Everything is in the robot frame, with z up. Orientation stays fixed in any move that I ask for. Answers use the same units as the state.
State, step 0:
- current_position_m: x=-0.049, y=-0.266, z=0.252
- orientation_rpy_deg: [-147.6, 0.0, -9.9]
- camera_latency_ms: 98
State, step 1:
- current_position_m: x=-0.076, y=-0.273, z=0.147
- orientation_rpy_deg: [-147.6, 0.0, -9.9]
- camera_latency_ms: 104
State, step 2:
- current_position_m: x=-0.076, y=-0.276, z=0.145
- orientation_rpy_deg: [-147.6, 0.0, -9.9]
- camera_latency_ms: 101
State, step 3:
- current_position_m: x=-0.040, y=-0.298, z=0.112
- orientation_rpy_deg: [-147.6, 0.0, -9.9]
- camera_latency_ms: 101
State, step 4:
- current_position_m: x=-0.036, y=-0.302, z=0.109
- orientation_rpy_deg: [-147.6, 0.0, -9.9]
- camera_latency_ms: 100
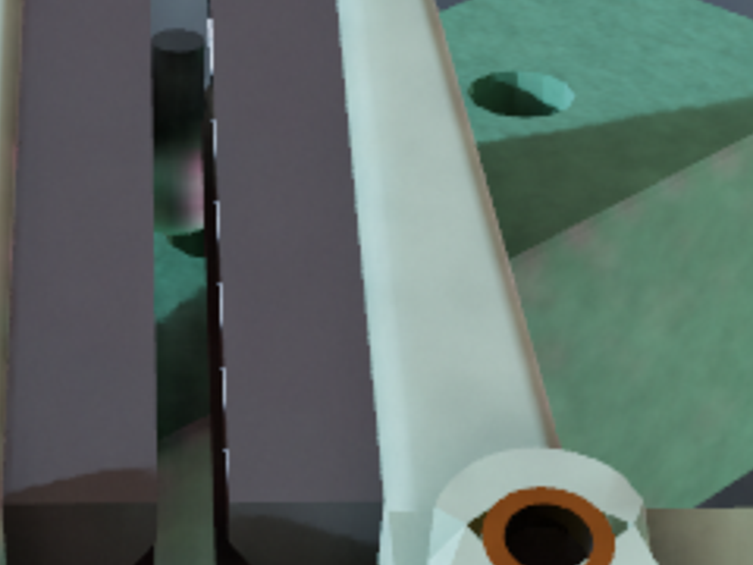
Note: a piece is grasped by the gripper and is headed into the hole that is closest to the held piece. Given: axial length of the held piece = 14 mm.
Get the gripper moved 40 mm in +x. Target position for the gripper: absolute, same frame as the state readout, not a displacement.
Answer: x=0.004, y=-0.302, z=0.109
